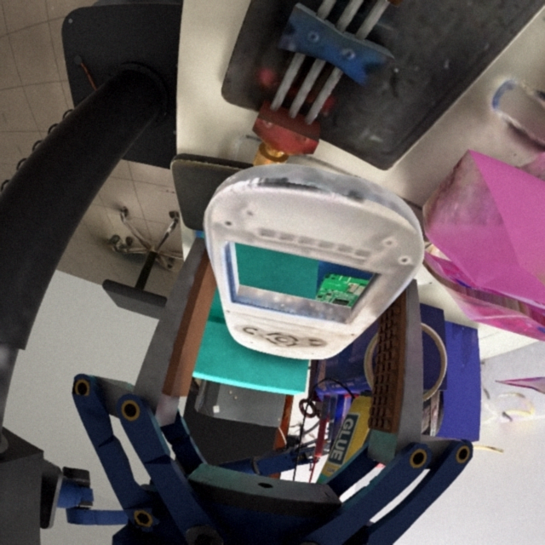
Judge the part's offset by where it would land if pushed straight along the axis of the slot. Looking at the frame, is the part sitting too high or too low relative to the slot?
Too low
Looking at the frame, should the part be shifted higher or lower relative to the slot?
Higher
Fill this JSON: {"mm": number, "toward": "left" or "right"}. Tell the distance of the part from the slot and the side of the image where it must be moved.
{"mm": 26, "toward": "left"}
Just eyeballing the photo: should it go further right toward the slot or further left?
It should go further left.
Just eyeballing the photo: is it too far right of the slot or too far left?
It's too far right.
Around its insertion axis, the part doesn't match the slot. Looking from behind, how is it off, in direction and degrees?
Clockwise by 2°
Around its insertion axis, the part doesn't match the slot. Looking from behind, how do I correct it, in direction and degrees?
Counter-clockwise by 2°
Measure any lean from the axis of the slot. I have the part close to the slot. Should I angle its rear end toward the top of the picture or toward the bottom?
Bottom
